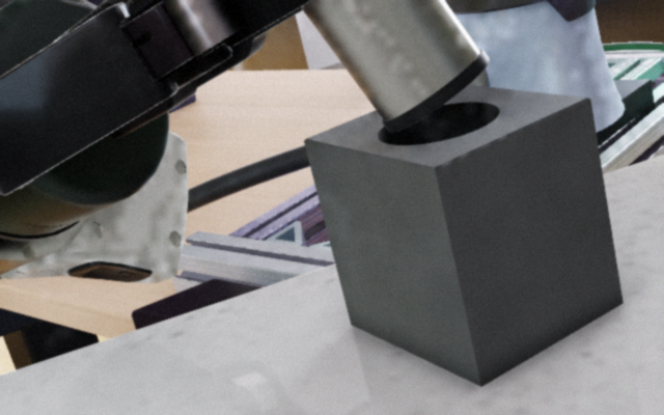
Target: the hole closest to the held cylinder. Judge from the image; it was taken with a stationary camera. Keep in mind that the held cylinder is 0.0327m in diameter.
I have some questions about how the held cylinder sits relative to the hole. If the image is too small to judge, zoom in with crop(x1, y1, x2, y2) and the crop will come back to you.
crop(340, 0, 560, 220)
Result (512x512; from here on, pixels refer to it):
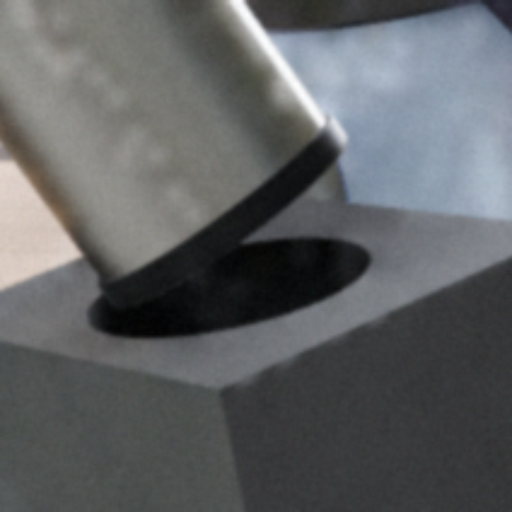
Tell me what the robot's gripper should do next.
Swing the held cylinder's back end 24° to the right and 6° nearer to the camera, pivoting on its lower end. Shift the held cylinder 2 mm to the left and 2 mm further from the camera. Then slide it straight in.
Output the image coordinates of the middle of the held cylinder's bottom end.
[230, 224]
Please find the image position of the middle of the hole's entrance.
[227, 286]
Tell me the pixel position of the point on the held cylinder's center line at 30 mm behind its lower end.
[76, 10]
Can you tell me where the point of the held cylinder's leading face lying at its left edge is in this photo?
[114, 307]
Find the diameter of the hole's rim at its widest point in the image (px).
291 px
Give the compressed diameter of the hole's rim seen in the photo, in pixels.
81 px
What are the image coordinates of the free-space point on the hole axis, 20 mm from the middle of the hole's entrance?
[192, 120]
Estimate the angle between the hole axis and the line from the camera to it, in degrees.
74°
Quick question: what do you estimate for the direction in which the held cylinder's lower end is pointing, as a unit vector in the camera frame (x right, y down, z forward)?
[0.60, 0.79, 0.17]
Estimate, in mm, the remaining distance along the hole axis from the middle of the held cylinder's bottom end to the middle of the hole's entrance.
8 mm
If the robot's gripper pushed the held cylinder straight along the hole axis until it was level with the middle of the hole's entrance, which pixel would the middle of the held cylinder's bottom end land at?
[243, 286]
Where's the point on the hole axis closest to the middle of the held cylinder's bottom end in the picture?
[214, 224]
